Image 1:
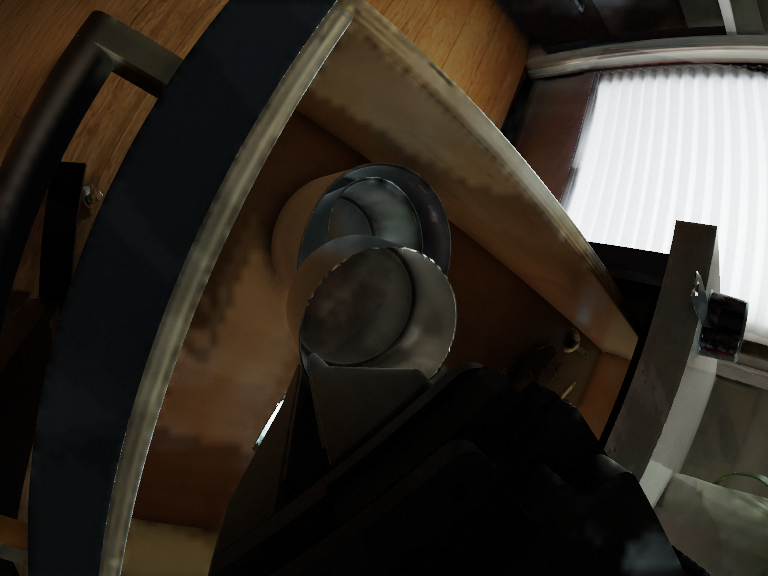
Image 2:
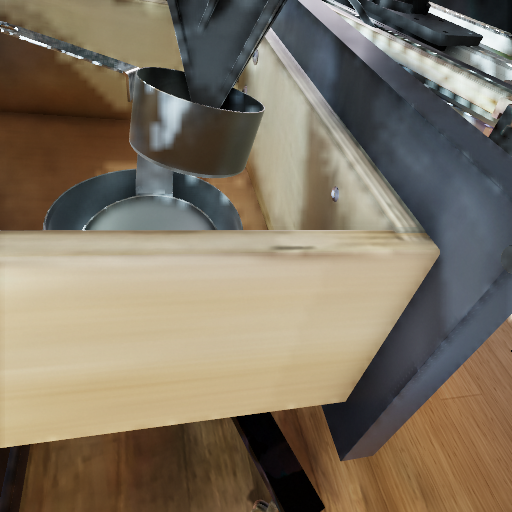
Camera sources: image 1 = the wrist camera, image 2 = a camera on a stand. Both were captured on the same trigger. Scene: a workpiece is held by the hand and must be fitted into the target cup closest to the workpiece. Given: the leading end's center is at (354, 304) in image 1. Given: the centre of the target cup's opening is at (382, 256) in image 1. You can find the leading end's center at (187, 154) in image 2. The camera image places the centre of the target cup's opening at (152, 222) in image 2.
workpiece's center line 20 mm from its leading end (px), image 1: (374, 322)
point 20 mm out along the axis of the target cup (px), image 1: (410, 262)
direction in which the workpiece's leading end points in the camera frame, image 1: [-0.39, -0.26, 0.88]
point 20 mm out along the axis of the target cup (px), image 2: (152, 184)
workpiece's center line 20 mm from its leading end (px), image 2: (197, 111)
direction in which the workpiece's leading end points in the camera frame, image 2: [-0.30, 0.81, 0.50]
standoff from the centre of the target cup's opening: 20 mm
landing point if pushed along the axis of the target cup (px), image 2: (184, 190)
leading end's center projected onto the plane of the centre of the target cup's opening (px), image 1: (330, 293)
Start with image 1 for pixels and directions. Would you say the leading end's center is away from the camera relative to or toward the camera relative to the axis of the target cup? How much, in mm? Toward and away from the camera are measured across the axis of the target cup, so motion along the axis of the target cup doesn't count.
20 mm toward
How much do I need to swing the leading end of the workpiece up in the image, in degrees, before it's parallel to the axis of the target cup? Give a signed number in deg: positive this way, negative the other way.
-7.2
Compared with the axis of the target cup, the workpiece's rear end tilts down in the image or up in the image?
down
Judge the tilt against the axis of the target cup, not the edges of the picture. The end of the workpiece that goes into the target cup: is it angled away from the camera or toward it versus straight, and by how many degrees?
Away from the camera, 10.6°
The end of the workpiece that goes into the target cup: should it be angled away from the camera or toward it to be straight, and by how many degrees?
Toward the camera, 10.6°
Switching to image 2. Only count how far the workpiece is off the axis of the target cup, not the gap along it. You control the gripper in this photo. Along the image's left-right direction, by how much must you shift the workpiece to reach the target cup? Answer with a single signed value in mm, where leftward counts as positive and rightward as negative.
+14 mm
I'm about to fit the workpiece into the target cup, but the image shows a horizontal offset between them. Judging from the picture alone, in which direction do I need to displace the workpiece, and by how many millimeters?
Left, 14 mm.
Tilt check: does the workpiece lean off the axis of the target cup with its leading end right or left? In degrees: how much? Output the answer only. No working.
8.4° left
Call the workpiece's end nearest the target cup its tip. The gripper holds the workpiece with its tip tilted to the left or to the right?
The tip is tilted to the left.
